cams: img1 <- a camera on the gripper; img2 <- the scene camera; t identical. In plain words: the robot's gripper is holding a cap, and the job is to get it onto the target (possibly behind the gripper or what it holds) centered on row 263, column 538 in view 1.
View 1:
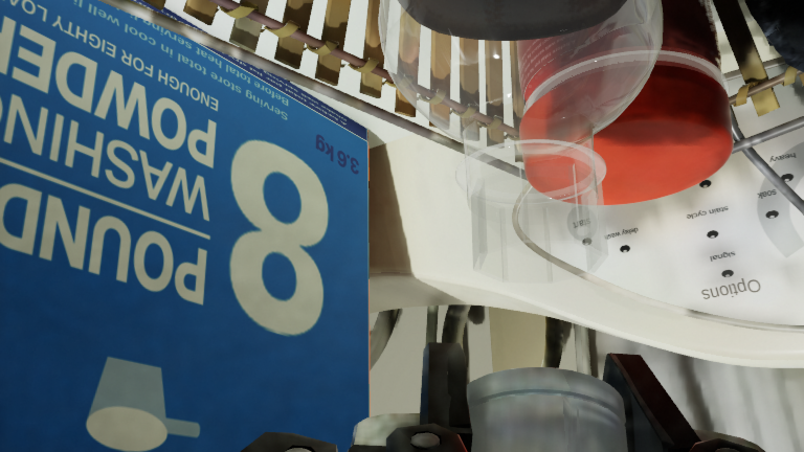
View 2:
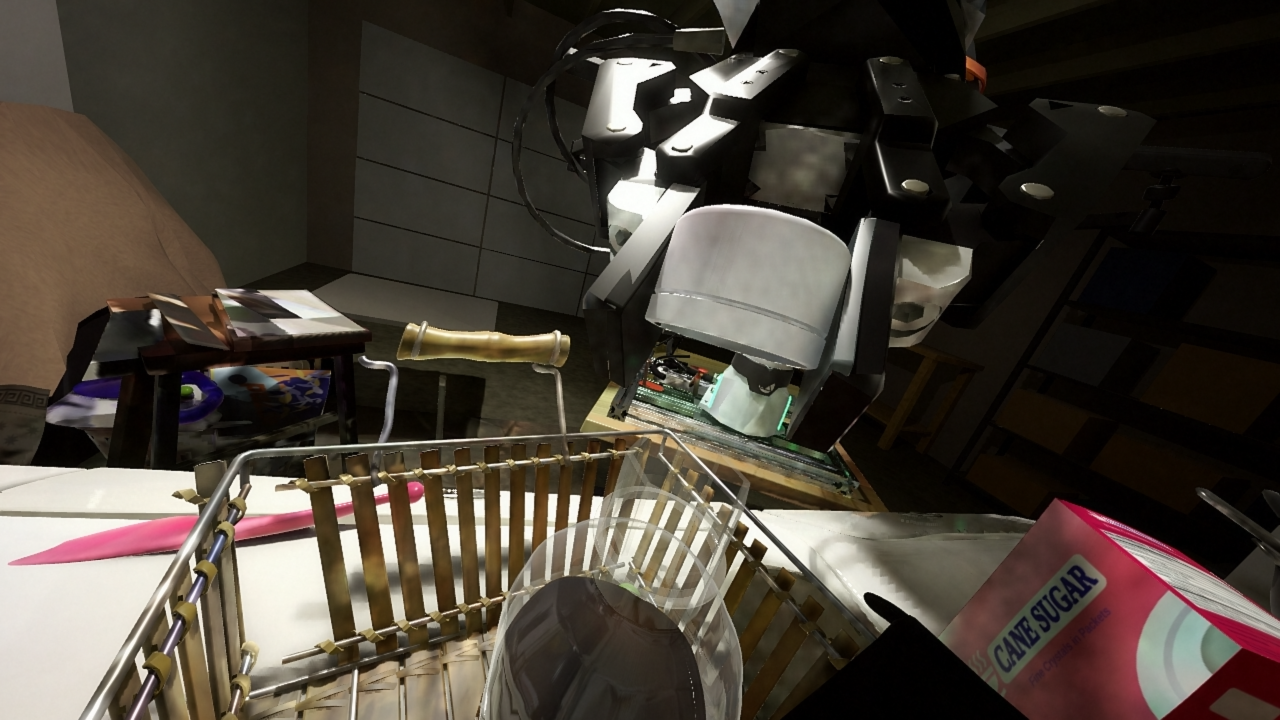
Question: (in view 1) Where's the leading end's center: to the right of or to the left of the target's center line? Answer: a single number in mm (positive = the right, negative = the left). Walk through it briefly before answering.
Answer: Leading end at [538, 405], target at [538, 263]
Gap along the axis ≈ 27.2 mm
Pushed straight on, it lands at [530, 268]
Its miss has a component of 8.9 px to the left
Scale that way ≈ 5.12 px/mm
Offset = 8.9 / 5.12 = 1.7 mm
So: -1.7

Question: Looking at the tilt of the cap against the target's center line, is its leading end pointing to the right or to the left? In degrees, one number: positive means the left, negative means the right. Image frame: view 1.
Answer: -1

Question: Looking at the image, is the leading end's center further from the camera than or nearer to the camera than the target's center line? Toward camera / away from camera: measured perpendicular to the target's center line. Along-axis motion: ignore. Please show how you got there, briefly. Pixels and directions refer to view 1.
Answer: View 1: leading end at [538, 405], target at [538, 263]
View 2: leading end at [726, 344], target at [688, 467]
Let g be the gap along the axis, d the offset away from view 1's camera, and s the offset to the right in view 1
s ≈ -1.7 mm
In view 1 it looks 26.5 mm out along the axis: 0.94 g + 0.33 d = 26.5
In view 2 it looks 22.1 mm out along the axis: 0.86 g - 0.5 d + 0.07 s = 22.1
Solving: g = 27.3 mm, d = 2.5 mm
So: Further

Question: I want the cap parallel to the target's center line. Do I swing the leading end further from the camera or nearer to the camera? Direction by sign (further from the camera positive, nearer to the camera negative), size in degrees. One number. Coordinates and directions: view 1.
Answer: -15
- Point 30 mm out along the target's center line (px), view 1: [548, 418]
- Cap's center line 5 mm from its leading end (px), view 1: [539, 430]
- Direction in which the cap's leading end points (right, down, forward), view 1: [0.06, -0.80, 0.60]
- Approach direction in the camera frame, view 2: [-0.27, 0.91, 0.31]
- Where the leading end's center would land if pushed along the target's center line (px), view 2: [679, 471]
